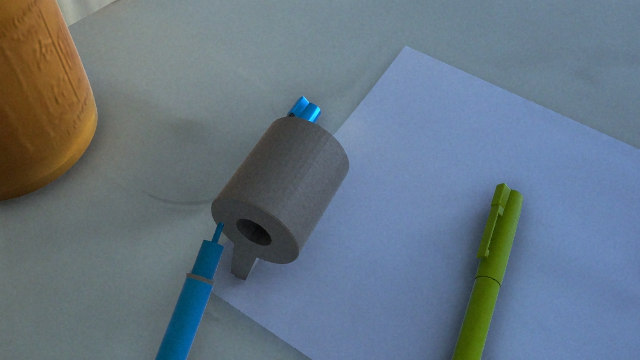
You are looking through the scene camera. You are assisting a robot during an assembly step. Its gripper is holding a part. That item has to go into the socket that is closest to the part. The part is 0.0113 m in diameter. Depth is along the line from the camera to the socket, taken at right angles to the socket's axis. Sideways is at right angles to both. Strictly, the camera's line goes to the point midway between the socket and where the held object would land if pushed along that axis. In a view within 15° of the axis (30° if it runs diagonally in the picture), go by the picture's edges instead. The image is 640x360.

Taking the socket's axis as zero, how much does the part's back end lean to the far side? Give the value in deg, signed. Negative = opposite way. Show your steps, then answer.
If it were straight, the part would be seen about 65° from end-on
It's seen about 80° from end-on
Its back end leans 80 - 65 = 15° to the far side, so its leading end points to the near side
Answer: 15
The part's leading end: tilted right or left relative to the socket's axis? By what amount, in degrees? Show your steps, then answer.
Leading end at (221, 222)
50 mm back along its center line: (175, 345)
If it were straight, that would be at (146, 327)
The difference has a component of 34.6 px right
At about 2.74 px/mm, that's 34.6 / 2.74 = 12.6 mm
Its back end leans asin(12.6 / 50) = 15° that way, so its leading end points left
Answer: Left, 15 deg
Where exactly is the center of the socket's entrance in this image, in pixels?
(253, 232)
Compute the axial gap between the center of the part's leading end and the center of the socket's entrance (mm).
2.9 mm
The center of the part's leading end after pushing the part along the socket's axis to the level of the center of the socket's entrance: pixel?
(225, 216)
